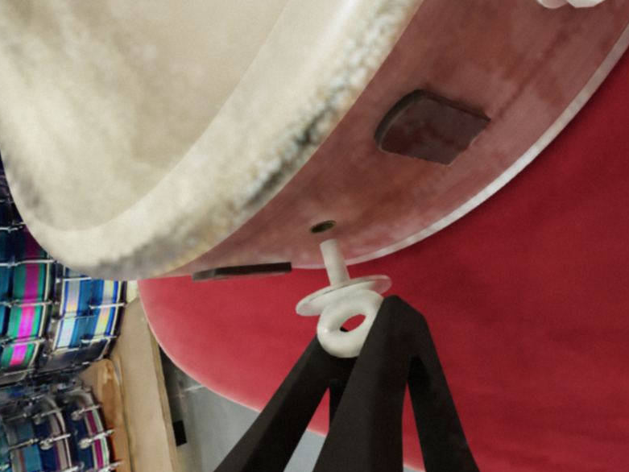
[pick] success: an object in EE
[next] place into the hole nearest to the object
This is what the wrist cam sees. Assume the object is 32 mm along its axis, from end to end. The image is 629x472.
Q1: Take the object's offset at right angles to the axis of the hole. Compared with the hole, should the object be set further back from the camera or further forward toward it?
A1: Further forward
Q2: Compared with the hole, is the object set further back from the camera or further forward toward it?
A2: Further back
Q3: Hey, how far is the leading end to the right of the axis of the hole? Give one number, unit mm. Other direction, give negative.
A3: +0.4
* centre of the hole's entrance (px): (322, 228)
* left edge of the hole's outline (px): (311, 231)
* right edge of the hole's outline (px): (333, 224)
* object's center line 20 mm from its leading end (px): (348, 310)
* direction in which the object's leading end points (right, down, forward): [-0.28, -0.85, 0.44]
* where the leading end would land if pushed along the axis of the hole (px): (326, 234)
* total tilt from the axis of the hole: 4°
